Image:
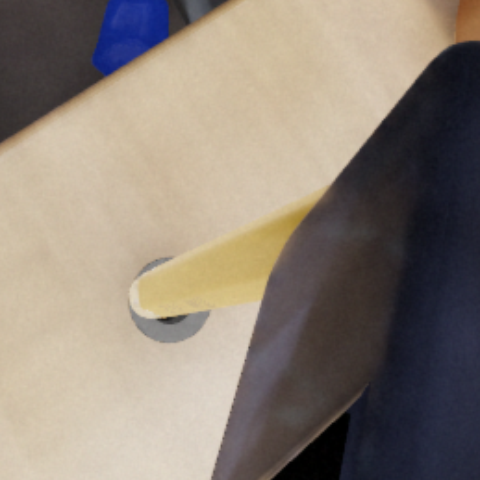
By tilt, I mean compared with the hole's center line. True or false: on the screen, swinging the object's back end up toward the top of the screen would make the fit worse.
True
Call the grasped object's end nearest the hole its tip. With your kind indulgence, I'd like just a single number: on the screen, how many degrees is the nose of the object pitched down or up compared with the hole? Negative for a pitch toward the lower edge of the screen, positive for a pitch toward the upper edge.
-3°
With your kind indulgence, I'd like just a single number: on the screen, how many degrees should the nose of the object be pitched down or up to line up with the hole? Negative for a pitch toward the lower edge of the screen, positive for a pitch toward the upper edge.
+3°
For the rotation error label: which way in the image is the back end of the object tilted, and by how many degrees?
Right, 6°
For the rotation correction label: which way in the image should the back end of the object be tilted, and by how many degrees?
Left, 6°
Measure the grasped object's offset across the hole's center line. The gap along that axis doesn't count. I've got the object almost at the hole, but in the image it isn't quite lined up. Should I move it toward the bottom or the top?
bottom
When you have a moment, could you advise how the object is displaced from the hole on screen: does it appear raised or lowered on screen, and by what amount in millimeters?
Raised, 1.0 mm
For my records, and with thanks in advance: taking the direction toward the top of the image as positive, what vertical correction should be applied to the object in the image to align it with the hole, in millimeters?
-1.0 mm
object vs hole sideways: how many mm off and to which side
4.6 mm, left
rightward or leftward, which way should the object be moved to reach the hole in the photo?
rightward
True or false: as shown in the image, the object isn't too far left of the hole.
False
